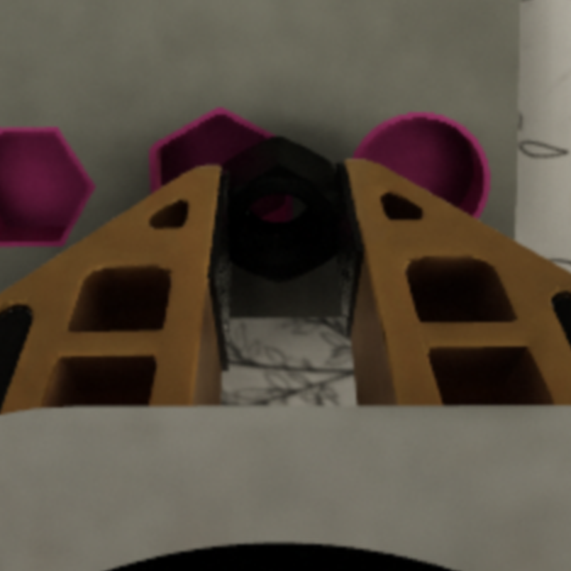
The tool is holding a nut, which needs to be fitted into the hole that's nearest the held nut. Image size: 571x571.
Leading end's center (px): (277, 190)
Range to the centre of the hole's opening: 13.2 cm
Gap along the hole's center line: 3 mm
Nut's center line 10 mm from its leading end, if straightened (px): (279, 214)
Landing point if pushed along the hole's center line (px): (276, 183)

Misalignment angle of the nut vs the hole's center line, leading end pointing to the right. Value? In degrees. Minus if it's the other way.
0

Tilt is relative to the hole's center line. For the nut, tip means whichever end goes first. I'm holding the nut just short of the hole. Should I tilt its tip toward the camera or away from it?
Away from the camera.
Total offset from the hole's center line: 9 mm
